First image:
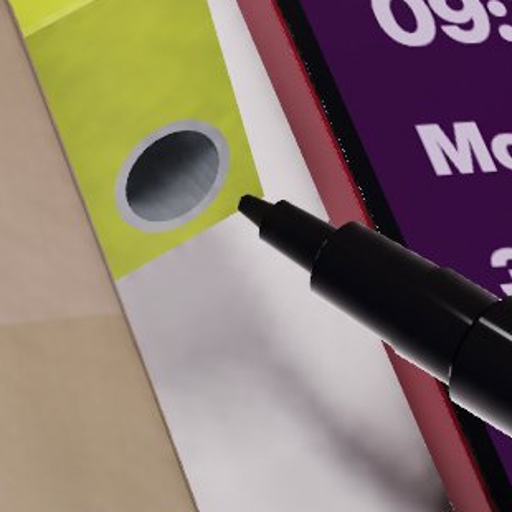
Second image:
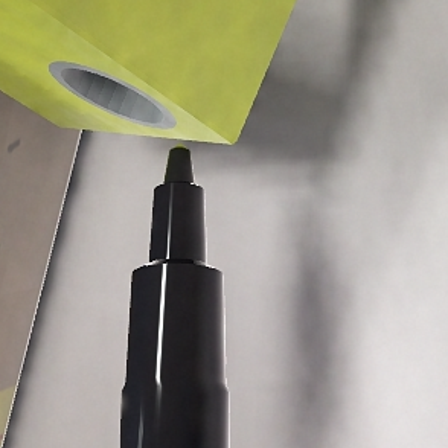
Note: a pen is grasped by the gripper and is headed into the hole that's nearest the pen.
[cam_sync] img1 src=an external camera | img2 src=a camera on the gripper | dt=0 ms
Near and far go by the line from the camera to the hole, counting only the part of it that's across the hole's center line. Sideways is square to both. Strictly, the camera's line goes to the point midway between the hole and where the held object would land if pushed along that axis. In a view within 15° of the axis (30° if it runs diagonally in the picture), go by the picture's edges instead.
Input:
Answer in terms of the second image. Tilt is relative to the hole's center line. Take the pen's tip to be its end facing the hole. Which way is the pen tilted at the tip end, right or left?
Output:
Left
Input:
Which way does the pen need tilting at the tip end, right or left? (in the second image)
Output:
Right
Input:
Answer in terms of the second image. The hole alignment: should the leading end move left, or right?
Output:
Left
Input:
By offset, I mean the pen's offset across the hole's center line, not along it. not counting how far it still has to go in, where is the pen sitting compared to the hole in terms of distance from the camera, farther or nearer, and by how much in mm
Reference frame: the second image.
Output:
nearer, 1 mm
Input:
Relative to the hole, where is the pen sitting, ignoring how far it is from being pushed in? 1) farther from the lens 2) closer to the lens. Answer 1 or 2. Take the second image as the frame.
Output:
2
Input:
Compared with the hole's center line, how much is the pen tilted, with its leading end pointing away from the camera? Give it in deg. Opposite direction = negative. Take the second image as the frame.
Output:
+9.2
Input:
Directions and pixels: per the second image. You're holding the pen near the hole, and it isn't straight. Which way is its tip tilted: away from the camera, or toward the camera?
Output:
away
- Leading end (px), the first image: (237, 198)
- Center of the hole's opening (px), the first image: (172, 176)
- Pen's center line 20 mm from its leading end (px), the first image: (370, 278)
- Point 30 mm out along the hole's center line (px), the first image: (301, 313)
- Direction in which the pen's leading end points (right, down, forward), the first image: [-0.79, -0.47, 0.40]
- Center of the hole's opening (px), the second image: (112, 96)
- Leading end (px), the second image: (180, 142)
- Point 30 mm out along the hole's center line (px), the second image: (5, 344)
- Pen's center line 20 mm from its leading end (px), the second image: (176, 319)
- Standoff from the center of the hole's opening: 2 mm
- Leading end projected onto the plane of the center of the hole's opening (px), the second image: (186, 126)
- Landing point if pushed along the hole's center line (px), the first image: (229, 190)
